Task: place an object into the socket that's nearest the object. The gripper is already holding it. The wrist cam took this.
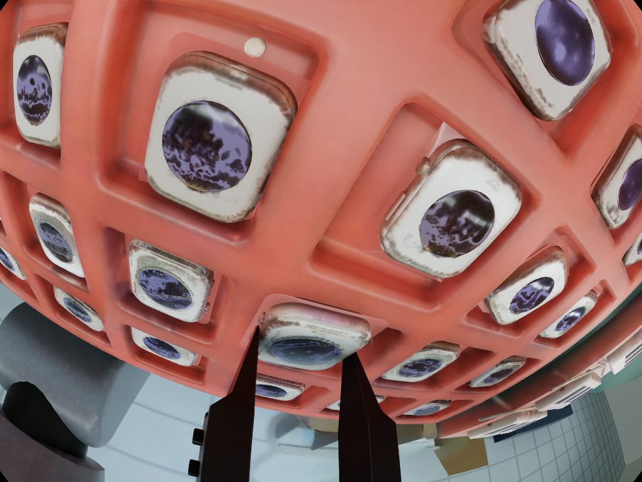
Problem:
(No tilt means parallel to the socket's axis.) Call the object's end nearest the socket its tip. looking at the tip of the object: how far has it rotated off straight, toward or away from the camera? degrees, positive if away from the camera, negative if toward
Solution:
-5.6°
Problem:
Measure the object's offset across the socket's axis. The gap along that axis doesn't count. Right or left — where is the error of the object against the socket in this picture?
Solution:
Left
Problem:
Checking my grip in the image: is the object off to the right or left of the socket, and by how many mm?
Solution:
Left, 7 mm
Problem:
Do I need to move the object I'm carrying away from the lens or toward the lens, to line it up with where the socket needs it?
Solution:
I need to move it away from the lens.
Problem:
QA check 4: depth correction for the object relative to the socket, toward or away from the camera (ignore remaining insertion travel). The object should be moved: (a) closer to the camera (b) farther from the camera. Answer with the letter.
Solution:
b
